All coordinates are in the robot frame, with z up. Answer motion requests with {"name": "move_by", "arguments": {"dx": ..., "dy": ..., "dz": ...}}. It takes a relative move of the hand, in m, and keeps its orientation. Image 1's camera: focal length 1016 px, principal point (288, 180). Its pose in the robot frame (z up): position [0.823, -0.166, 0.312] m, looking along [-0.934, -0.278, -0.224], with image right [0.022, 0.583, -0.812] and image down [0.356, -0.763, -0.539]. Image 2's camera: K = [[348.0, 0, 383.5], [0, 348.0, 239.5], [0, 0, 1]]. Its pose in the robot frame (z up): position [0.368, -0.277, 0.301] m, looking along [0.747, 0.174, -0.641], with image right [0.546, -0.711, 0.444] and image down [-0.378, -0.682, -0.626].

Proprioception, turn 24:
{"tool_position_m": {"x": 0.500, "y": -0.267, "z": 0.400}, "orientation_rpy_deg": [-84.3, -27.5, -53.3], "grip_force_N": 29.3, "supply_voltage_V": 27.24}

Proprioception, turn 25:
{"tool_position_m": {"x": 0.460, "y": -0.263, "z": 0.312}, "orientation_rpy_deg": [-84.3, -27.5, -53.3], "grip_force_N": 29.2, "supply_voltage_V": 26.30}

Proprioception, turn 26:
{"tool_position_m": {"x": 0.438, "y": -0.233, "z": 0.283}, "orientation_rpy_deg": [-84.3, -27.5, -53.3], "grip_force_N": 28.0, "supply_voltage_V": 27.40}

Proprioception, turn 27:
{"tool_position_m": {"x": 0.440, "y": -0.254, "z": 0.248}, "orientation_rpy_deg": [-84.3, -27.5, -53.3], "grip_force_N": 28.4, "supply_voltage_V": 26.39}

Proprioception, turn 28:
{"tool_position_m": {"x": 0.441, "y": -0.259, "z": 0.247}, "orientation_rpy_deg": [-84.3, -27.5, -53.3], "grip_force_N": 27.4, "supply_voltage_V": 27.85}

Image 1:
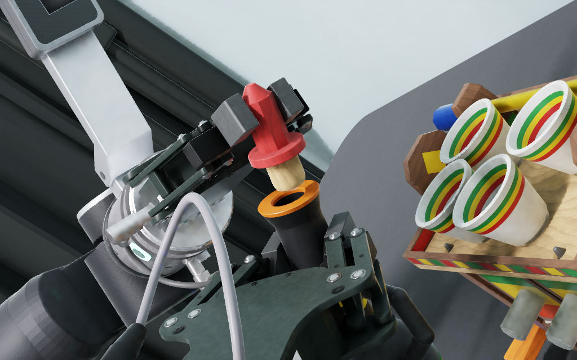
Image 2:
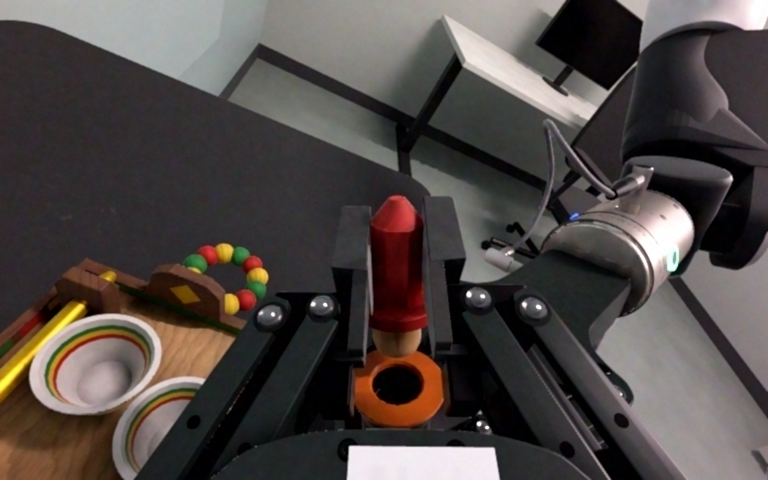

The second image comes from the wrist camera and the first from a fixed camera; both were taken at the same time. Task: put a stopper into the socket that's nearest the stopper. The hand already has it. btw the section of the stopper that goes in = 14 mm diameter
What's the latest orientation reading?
[-84.3, -27.5, -53.3]
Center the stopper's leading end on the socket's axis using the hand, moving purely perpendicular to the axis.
{"name": "move_by", "arguments": {"dx": -0.007, "dy": -0.003, "dz": 0.002}}
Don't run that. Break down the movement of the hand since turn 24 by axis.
{"x": -0.059, "y": 0.008, "z": -0.153}
